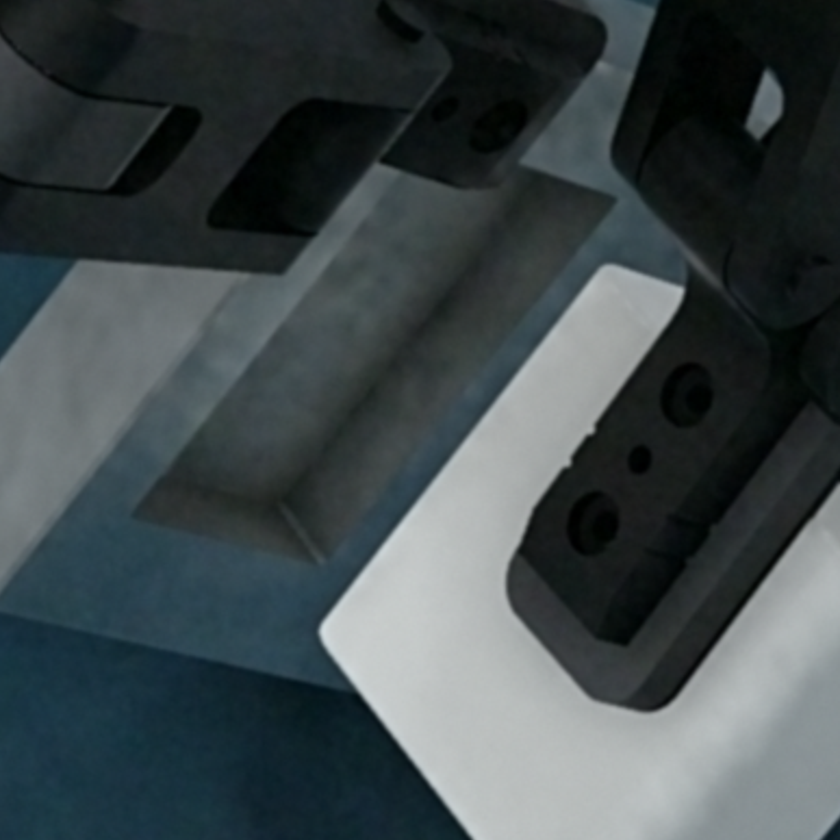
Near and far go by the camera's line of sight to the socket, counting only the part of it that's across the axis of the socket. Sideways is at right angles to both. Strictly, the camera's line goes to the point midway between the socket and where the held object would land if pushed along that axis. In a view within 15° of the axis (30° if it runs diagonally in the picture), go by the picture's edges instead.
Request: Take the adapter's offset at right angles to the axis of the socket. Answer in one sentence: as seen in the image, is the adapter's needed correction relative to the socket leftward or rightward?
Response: Its needed correction is leftward.
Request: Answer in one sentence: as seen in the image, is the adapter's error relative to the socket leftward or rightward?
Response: Its error is rightward.
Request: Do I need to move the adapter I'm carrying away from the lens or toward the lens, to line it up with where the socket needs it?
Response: I need to move it toward the lens.
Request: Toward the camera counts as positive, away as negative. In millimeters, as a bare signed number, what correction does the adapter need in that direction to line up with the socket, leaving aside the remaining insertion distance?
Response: 4.7
